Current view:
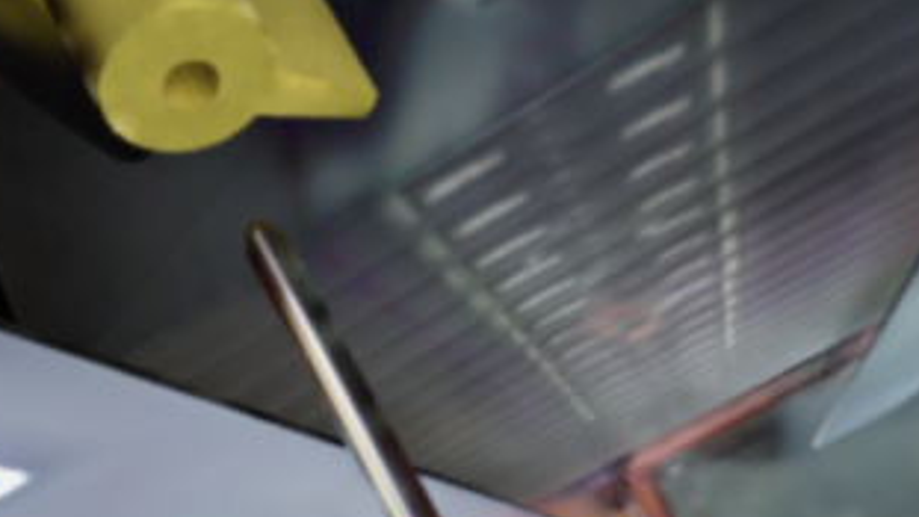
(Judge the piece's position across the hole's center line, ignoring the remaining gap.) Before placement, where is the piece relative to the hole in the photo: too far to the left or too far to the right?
It's too far to the left.

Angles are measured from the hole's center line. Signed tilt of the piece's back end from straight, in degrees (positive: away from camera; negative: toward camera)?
-7°

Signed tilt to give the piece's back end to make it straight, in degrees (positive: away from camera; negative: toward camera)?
+7°
